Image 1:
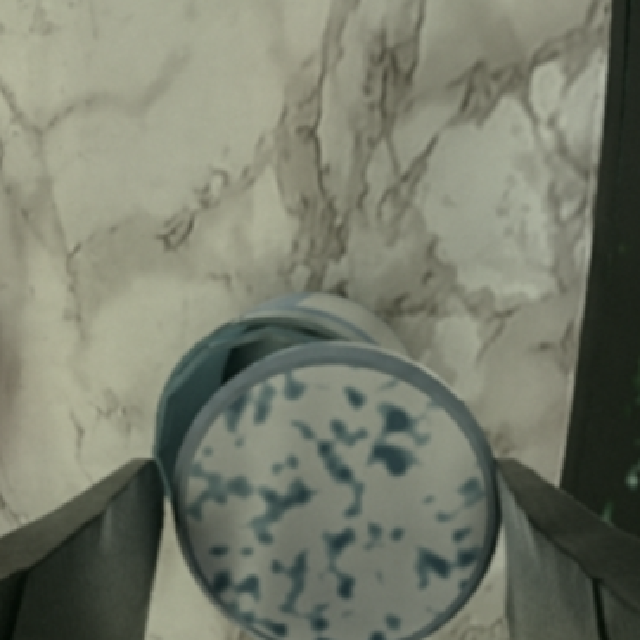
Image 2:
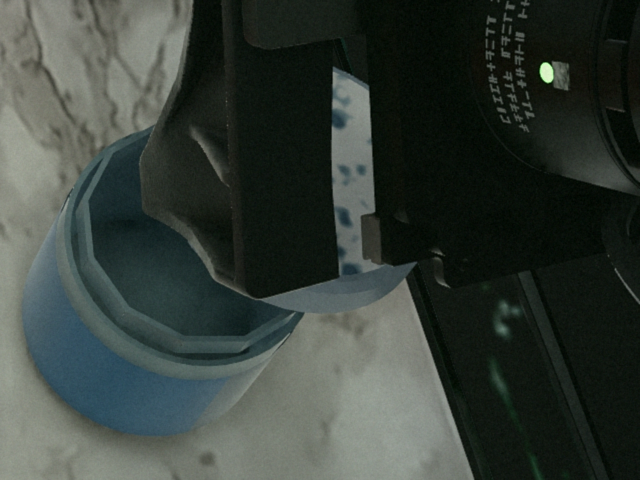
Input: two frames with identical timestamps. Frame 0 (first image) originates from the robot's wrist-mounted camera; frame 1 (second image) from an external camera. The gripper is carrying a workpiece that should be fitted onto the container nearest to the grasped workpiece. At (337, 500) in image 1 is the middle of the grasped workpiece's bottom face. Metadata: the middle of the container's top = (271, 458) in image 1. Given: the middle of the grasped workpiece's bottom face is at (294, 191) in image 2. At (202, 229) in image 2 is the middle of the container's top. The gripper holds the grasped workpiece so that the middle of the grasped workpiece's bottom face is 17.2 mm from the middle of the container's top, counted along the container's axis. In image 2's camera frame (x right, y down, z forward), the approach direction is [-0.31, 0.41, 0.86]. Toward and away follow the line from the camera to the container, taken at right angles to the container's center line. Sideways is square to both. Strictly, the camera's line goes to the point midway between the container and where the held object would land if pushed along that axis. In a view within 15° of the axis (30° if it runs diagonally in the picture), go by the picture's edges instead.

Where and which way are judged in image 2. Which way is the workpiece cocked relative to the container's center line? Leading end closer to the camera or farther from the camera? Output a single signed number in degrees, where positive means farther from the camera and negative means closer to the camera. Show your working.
If it were straight, the workpiece would be seen about 32° from end-on
It's seen about 39° from end-on
Its back end leans 39 - 32 = 7° farther from the camera, so its leading end points closer to the camera
=> -7
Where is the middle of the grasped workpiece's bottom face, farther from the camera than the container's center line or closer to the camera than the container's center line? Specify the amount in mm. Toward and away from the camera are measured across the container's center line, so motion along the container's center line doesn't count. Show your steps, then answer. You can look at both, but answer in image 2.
Image 2: leading end at (294, 191), container at (202, 229)
Image 1: leading end at (337, 500), container at (271, 458)
Let g be the gap along the axis, d the offset away from image 2's camera, and s the offset to the right in image 2
s ≈ 12.9 mm
In image 2 it looks 19.2 mm out along the axis: 0.5 g + 0.87 d - 0.02 s = 19.2
In image 1 it looks -0.7 mm out along the axis: 0.39 g - 0.88 d + 0.27 s = -0.7
Solving: g = 17.3 mm, d = 12.4 mm
=> farther, 12.4 mm
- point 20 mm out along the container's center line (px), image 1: (249, 490)
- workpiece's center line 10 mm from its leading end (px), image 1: (335, 515)
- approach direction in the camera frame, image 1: [0.06, -0.23, 0.97]
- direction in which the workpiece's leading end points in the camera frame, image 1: [-0.03, -0.14, 0.99]
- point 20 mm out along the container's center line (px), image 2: (226, 193)
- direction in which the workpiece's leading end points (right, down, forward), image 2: [-0.36, 0.51, 0.78]
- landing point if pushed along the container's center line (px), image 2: (272, 222)
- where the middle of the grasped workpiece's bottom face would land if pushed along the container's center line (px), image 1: (348, 471)
